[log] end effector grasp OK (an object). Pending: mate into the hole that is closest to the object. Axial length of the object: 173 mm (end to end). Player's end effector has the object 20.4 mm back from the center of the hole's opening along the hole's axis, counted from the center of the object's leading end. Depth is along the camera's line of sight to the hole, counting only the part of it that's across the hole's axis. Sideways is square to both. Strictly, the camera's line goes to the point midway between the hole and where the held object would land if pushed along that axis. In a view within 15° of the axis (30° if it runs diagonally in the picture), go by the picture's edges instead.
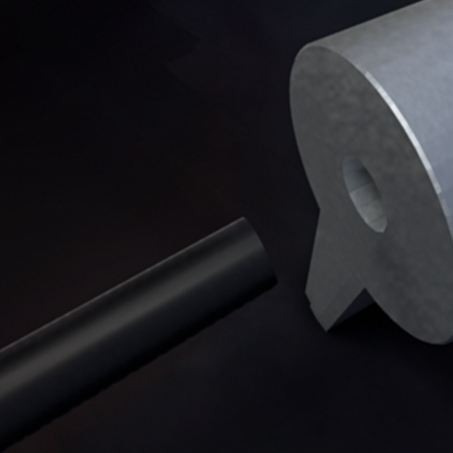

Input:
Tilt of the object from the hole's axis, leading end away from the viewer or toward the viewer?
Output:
Toward
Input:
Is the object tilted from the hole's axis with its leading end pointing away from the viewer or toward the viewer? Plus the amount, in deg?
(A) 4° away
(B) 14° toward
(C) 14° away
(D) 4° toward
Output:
D
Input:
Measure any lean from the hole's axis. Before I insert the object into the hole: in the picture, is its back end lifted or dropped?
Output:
Dropped
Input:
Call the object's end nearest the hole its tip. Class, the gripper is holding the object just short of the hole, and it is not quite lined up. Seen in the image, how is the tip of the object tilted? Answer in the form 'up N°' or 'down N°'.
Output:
up 3°
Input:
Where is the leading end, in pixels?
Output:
(259, 251)
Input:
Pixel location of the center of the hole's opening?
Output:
(363, 193)
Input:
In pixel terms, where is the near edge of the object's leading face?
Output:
(264, 248)
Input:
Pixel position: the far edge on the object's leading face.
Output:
(255, 253)
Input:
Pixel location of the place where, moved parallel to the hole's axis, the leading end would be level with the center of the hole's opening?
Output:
(365, 196)
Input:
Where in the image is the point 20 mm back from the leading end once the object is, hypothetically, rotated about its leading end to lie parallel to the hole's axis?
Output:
(137, 314)
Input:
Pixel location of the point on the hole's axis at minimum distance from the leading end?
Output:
(258, 247)
